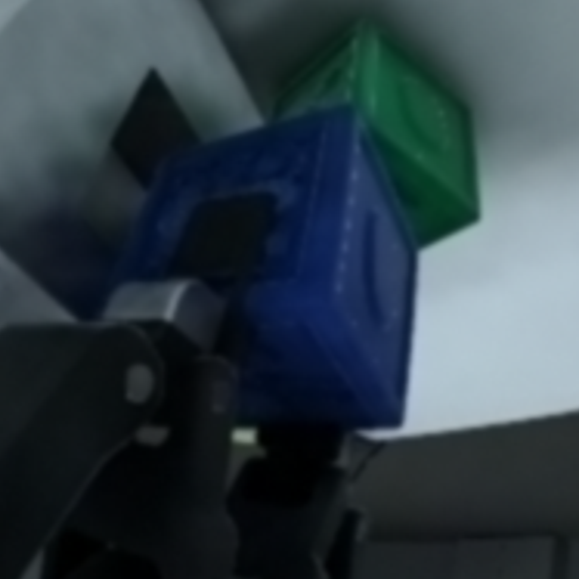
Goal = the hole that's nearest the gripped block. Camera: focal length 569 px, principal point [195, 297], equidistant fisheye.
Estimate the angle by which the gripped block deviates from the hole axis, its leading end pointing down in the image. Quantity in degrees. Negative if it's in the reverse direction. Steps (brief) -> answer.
Leading end at [187, 296]
50 mm back along its center line: [371, 276]
If it were straight, that would be at [377, 289]
The difference has a component of 15.4 px up in the image
At about 4.5 px/mm, that's 15.4 / 4.5 = 3.4 mm
Its rear end leans asin(3.4 / 50) = 4° that way, so its leading end points down in the image
So: +4

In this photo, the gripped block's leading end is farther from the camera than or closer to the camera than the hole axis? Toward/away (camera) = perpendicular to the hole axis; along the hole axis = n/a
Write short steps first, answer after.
Leading end at [187, 296], hole at [170, 198]
Gap along the axis ≈ 7.0 mm
Pushed straight in, it lands at [166, 297]
Its miss has a component of 13.4 px closer to the camera
Scale that way ≈ 2.03 px/mm
Offset = 13.4 / 2.03 = 6.6 mm
So: Closer

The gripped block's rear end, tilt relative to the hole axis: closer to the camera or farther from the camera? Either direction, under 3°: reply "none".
Closer

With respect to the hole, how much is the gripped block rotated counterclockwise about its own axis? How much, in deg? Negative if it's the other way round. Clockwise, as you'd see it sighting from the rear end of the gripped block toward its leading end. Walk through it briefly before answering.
Across its leading end, its midline runs from [158, 387] to [212, 219]
Matched to the hole, that would run from [158, 387] to [212, 219]
So it's rolled about 0°
So: 0

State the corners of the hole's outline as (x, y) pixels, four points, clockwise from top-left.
[152, 63], [233, 193], [188, 334], [76, 208]

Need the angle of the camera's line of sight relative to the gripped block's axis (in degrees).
54°

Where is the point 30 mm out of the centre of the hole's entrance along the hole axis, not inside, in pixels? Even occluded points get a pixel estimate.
[269, 185]

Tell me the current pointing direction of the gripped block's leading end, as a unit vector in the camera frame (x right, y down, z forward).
[-0.81, 0.09, 0.58]

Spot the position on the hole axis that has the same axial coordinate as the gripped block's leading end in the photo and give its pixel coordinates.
[191, 195]

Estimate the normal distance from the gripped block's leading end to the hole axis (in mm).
27.5 mm
